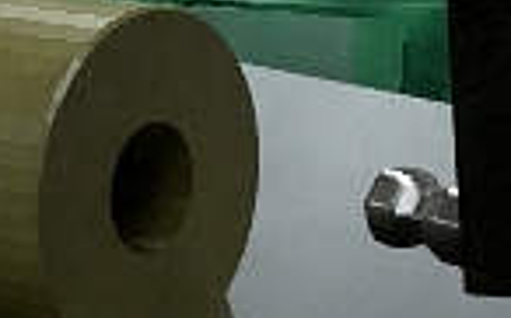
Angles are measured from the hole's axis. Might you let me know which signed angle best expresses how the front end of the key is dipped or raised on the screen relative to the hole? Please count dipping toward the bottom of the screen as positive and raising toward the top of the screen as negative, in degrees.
-6°
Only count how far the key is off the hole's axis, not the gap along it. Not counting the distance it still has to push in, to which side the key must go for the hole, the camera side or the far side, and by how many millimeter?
To the far side, 2.9 mm.
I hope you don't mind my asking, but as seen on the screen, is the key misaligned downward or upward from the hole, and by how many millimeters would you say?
Upward, 1.7 mm
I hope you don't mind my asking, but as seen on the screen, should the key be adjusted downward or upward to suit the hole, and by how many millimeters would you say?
Downward, 1.7 mm
